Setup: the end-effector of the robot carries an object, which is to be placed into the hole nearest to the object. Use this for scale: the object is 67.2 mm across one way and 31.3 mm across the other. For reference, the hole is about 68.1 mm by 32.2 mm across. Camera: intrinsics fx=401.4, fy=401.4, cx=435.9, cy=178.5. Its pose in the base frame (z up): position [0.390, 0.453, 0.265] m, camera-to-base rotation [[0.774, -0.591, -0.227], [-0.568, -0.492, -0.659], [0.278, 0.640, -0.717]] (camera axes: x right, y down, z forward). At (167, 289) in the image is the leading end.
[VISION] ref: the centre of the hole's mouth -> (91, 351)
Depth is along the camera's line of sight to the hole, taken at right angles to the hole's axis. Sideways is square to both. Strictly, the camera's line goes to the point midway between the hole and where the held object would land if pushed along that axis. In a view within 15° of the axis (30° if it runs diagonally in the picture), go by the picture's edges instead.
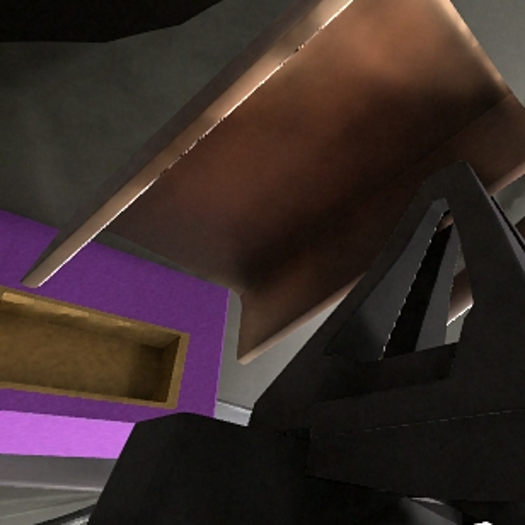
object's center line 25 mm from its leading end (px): (217, 249)
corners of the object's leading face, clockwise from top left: (80, 204), (259, 292), (246, 365), (18, 283)
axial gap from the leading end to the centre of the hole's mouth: 67.8 mm
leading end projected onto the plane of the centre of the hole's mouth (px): (53, 385)

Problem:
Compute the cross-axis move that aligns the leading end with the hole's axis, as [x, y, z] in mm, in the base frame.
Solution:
[0.0, -7.7, -15.3]

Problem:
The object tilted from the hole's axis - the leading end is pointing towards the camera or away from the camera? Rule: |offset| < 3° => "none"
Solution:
none

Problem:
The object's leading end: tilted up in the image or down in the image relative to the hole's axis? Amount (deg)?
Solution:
1.2° up

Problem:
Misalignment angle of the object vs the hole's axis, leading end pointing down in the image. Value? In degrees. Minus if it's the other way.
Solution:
-1.2

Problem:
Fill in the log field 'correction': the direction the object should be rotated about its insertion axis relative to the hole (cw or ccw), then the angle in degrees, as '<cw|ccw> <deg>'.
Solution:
ccw 6.2

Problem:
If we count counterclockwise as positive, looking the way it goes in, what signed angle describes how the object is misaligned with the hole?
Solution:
-6.2°

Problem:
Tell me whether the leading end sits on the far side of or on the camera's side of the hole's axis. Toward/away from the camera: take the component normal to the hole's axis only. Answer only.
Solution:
camera's side

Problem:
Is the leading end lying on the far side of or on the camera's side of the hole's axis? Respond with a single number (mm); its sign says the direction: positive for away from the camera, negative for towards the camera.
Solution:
-17.1

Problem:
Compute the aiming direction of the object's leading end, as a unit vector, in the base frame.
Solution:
[-1.00, 0.01, -0.02]

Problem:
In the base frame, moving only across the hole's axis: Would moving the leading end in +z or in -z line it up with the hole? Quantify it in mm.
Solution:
15.3 mm -z

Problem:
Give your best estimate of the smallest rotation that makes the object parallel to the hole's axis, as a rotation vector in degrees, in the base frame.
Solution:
[0, 1, 1]
